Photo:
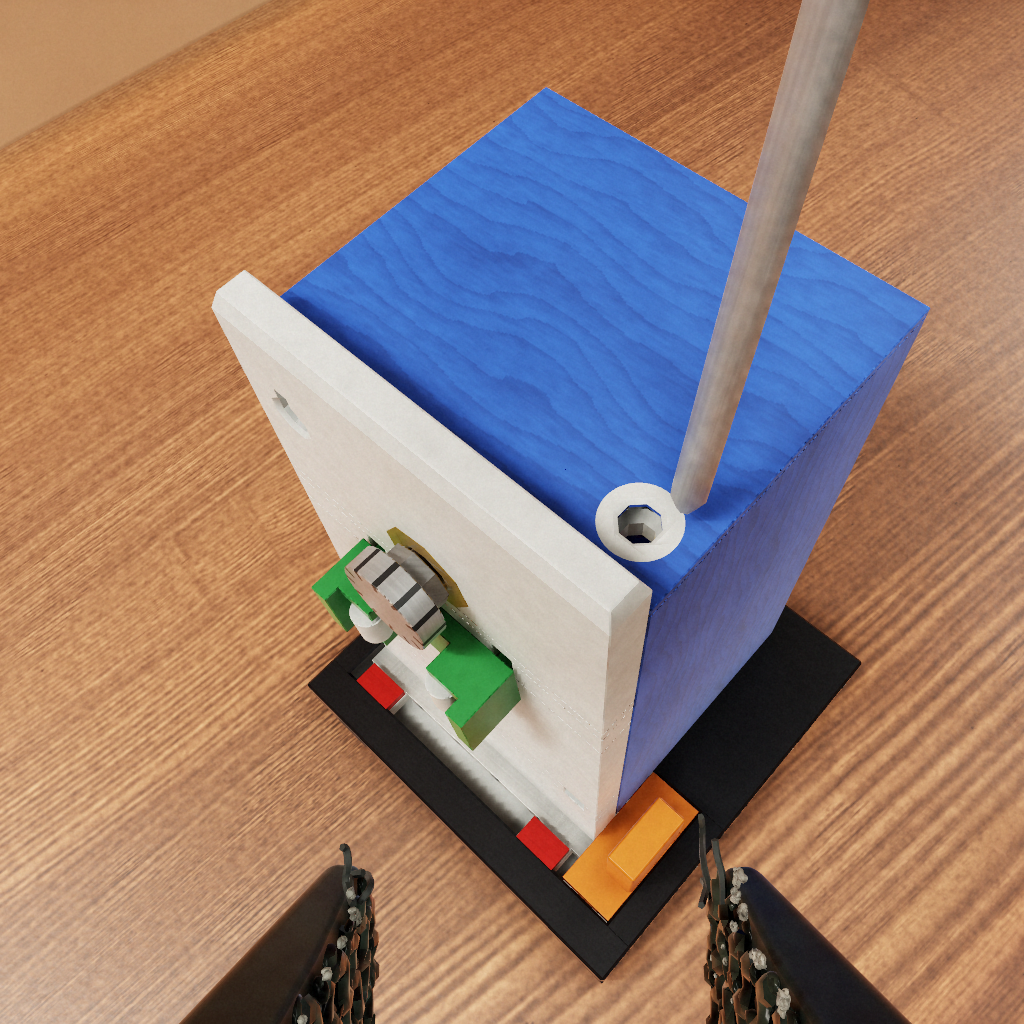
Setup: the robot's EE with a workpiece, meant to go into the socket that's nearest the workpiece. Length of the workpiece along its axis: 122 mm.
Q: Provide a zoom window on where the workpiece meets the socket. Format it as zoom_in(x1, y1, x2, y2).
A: zoom_in(560, 380, 780, 600)
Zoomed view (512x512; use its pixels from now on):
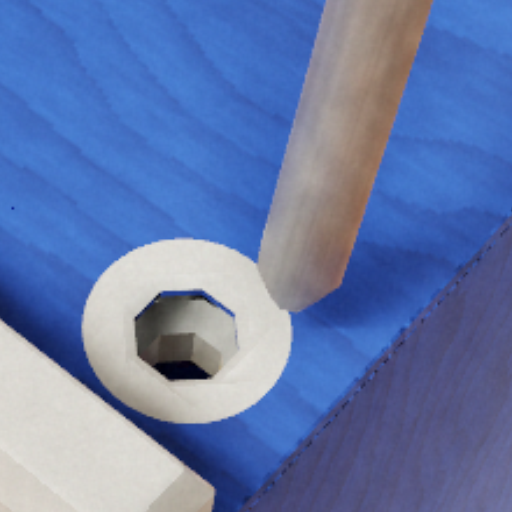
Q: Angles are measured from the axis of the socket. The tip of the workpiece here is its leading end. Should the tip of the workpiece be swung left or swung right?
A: It should be swung right.
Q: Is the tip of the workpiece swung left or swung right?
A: It's swung left.
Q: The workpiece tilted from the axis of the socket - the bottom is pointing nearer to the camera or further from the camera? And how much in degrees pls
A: 8° nearer
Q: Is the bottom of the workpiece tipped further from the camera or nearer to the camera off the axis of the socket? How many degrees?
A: 8° nearer
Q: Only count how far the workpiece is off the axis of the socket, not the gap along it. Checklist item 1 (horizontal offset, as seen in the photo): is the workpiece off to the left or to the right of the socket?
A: Right
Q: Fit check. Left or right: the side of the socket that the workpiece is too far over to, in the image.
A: Right
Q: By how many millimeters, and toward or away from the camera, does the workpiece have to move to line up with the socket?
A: 2.0 mm toward the camera.
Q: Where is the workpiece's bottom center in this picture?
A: (290,298)
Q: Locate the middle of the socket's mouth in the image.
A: (186,329)
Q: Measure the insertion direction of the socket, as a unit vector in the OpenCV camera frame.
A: [0.06, 0.47, 0.88]
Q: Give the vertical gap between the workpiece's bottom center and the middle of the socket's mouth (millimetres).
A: 4.9
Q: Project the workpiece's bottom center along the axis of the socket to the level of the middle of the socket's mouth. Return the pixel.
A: (285,324)
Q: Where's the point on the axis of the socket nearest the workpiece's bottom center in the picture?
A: (189,302)
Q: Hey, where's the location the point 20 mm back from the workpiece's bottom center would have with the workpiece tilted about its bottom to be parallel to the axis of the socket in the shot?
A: (315,175)
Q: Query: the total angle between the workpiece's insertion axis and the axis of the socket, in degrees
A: 9
